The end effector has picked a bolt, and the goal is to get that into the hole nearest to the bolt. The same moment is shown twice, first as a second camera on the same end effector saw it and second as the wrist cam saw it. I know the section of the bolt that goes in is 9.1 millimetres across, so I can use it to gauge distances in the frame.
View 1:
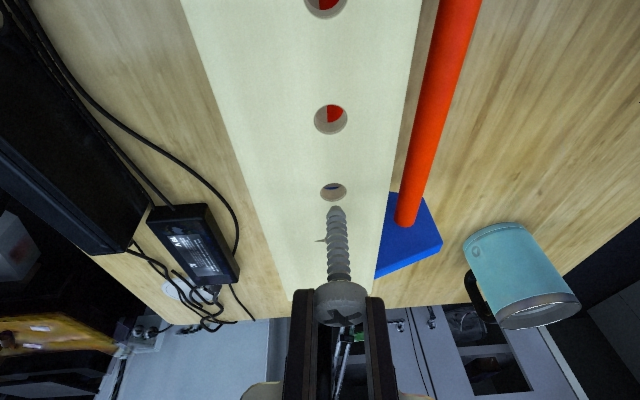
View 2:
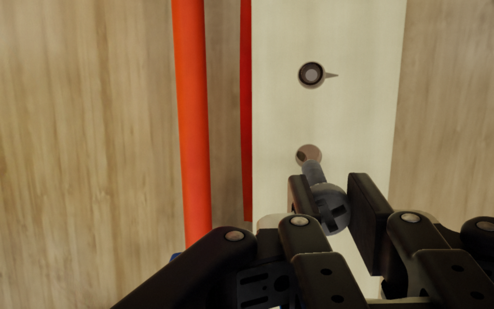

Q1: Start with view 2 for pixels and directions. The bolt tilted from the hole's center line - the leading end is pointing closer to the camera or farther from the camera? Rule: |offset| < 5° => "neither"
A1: neither
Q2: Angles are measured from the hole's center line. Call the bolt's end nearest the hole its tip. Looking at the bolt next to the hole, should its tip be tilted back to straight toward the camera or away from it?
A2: Its tip should be tilted back away from the camera.
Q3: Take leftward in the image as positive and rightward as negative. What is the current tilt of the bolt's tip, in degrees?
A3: 3°
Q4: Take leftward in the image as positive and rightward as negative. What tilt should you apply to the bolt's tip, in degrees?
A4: -3°
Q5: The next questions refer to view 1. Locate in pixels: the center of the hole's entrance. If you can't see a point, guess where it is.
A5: (333, 192)
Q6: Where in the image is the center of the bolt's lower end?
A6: (335, 209)
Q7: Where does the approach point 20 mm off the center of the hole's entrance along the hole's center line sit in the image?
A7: (337, 224)
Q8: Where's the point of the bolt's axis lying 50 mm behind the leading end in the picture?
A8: (341, 317)
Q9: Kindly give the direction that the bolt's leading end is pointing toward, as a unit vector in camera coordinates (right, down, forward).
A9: [0.00, -0.70, 0.71]
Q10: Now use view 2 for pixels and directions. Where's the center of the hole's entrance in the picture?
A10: (308, 156)
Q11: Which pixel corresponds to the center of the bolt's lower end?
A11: (309, 164)
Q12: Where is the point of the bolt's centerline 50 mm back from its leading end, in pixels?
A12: (327, 215)
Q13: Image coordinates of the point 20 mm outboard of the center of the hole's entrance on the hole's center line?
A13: (311, 170)
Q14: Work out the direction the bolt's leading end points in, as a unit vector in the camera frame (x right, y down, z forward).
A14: [0.00, -0.35, 0.94]
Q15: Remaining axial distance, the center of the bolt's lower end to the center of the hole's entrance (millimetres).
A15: 11 mm
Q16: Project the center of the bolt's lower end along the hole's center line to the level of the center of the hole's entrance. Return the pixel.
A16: (308, 157)
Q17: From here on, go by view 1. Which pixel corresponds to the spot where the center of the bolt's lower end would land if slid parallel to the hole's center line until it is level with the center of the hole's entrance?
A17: (333, 192)
